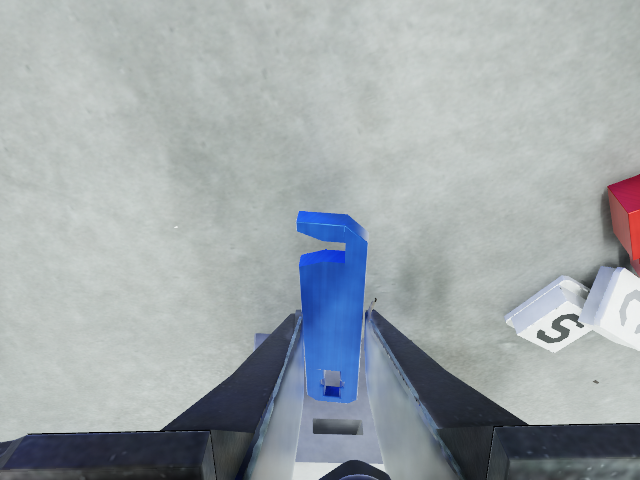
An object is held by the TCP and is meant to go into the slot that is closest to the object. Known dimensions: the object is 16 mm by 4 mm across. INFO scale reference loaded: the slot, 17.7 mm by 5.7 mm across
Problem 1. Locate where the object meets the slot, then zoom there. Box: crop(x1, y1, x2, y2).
crop(230, 250, 460, 480)
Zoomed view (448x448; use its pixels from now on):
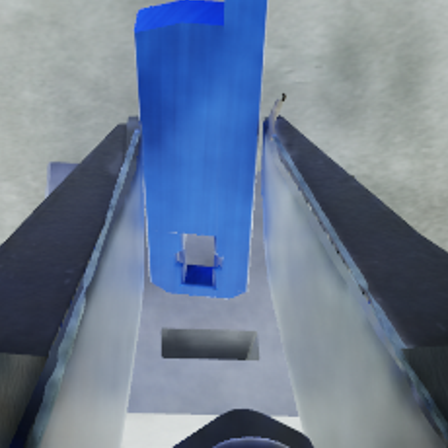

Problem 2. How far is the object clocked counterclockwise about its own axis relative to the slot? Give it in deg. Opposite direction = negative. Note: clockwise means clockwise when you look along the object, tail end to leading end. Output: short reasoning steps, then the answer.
Across its leading end, its midline runs from [160, 281] to [238, 290]
Matched to the slot, that would run from [160, 287] to [238, 284]
So it's rolled about 9° clockwise
Final answer: -9

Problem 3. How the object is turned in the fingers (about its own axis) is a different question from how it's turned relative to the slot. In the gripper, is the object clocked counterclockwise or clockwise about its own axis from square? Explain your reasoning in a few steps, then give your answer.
Across its leading end, its midline runs from [160, 281] to [238, 290]
Square in the fingers, that would run from [160, 286] to [238, 285]
So it's rolled about 8° clockwise
Final answer: Clockwise

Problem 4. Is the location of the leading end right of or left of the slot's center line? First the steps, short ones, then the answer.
Leading end at [199, 285], slot at [210, 344]
Gap along the axis ≈ 19.4 mm
Pushed straight in, it lands at [186, 343]
Its miss has a component of 23.3 px left
Scale that way ≈ 5.61 px/mm
Offset = 23.3 / 5.61 = 4.2 mm
Final answer: Left

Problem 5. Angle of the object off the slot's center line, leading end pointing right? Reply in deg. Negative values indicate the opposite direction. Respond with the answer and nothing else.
+6

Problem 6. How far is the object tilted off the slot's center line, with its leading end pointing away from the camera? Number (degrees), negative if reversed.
+3

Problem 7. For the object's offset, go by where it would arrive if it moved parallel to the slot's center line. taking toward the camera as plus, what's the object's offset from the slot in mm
+1.1 mm

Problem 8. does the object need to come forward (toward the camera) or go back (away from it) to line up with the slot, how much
back, 1.1 mm

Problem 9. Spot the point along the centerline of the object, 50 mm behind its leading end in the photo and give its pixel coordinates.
[200, 92]

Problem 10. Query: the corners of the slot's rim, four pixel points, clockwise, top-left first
[160, 328], [257, 330], [260, 360], [161, 358]

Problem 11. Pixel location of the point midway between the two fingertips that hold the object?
[199, 154]

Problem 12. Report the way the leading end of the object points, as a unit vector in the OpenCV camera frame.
[0.02, 0.72, 0.69]

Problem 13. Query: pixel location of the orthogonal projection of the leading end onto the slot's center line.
[225, 287]
